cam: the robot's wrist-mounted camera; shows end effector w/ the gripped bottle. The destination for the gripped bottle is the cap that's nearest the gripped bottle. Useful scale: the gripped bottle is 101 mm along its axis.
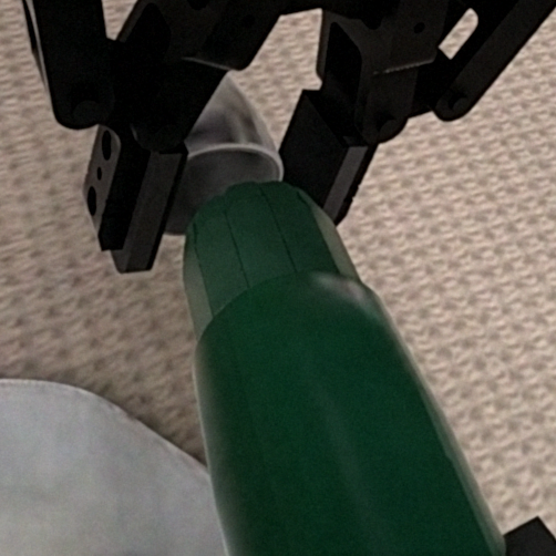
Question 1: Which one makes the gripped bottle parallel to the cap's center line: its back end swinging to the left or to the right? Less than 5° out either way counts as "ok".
ok
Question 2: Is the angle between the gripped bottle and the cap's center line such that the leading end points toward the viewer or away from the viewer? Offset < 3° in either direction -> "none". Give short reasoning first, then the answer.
If it were straight, the gripped bottle would be seen about 63° from end-on
It's seen about 42° from end-on
Its back end leans 63 - 42 = 21° toward the viewer, so its leading end points away from the viewer
Final answer: away
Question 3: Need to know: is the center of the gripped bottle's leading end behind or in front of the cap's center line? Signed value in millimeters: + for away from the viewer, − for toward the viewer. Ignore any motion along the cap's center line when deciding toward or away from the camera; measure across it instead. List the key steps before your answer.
Leading end at (253, 236), cap at (209, 193)
Gap along the axis ≈ 24.9 mm
Pushed straight in, it lands at (219, 141)
Its miss has a component of 44.9 px toward the viewer
Scale that way ≈ 2.26 px/mm
Offset = 44.9 / 2.26 = 19.9 mm
Final answer: -19.9
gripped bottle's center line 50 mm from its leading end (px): (324, 439)
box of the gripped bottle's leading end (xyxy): [182, 177, 321, 290]
